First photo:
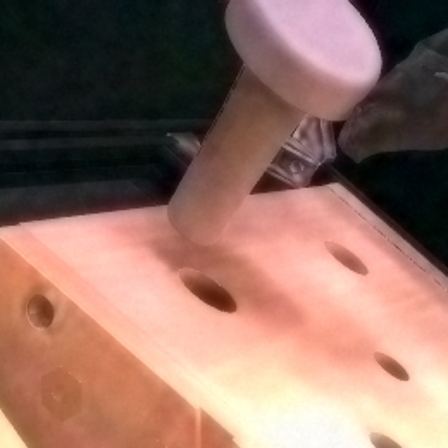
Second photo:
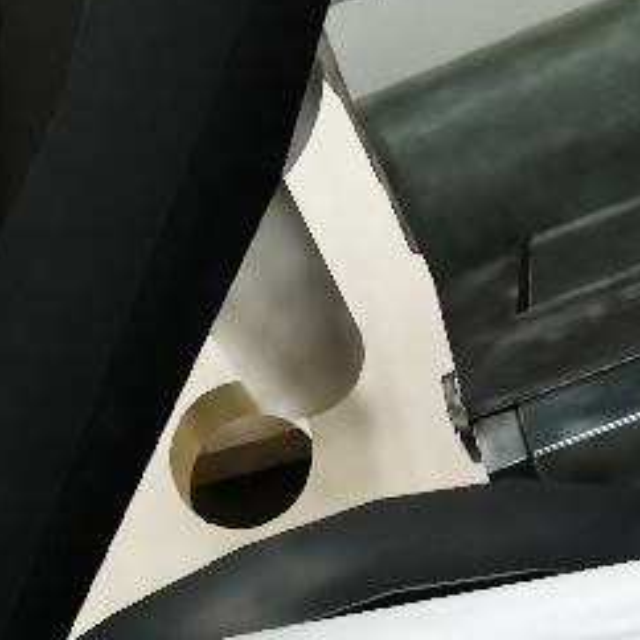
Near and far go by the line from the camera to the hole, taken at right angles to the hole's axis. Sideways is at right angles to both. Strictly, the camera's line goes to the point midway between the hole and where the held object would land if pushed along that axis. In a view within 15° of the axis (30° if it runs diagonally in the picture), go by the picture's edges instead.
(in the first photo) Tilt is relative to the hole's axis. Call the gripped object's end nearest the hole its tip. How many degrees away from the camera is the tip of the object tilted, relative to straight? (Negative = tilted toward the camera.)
14°

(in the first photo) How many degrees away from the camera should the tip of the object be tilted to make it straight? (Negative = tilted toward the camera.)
-14°

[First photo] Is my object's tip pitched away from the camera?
Yes.

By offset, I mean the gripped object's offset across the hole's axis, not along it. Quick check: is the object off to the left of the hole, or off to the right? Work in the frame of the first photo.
It's off to the left.

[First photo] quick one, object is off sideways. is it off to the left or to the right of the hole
to the left

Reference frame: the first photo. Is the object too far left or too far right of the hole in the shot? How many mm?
Left, 11.0 mm
